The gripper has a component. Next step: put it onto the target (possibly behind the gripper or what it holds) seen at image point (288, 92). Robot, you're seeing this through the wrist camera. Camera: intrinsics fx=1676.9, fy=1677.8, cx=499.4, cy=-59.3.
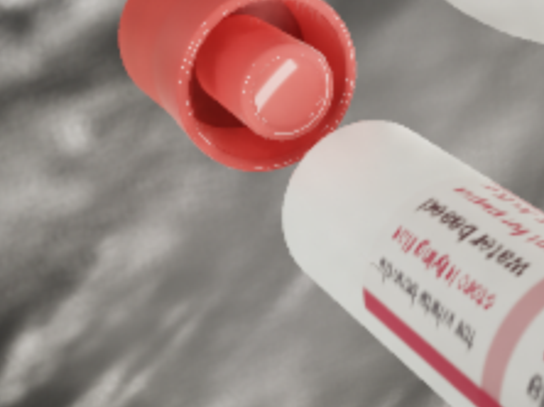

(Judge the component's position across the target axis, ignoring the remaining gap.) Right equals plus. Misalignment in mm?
6.4 mm

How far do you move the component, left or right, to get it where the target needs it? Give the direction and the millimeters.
6.4 mm left

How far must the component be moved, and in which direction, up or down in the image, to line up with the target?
11.5 mm up

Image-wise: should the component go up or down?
Up

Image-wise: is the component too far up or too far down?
Too far down
